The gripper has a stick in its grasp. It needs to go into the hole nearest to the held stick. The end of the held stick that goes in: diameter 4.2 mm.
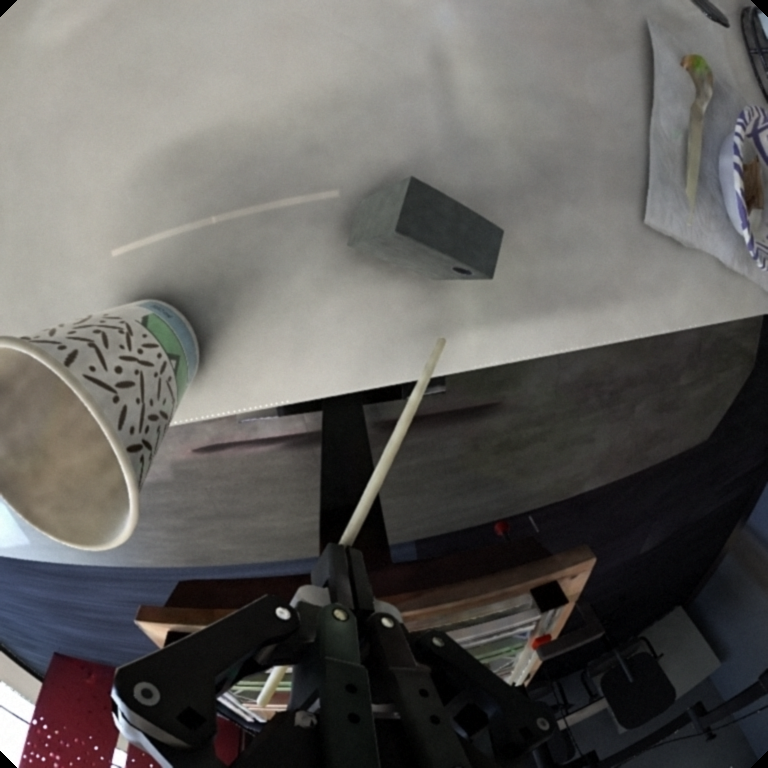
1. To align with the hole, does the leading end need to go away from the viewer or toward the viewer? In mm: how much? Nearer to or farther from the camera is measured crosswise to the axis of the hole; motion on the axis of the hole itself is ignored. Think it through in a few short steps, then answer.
Leading end at (442, 338), hole at (462, 271)
Gap along the axis ≈ 29.2 mm
Pushed straight in, it lands at (460, 271)
Its miss has a component of 0.9 px away from the viewer
Scale that way ≈ 0.6 px/mm
Offset = 0.9 / 0.6 = 1.5 mm
Answer: toward, 1.5 mm

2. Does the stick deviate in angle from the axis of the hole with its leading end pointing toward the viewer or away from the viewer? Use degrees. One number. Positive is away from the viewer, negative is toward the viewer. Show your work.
If it were straight, the stick would be seen about 86° from end-on
It's seen about 77° from end-on
Its tail end leans 86 - 77 = 9° toward the viewer, so its leading end points away from the viewer
Answer: 9

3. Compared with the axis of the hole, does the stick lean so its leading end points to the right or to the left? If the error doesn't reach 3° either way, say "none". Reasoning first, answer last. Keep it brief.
Leading end at (442, 338)
50 mm back along its center line: (390, 450)
If it were straight, that would be at (409, 453)
The difference has a component of 18.3 px to the left
At about 2.43 px/mm, that's 18.3 / 2.43 = 7.5 mm
Its tail end leans asin(7.5 / 50) = 9° that way, so its leading end points to the right
Answer: right
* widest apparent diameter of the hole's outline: 21 px
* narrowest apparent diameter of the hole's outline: 5 px
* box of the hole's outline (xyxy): [452, 267, 472, 274]
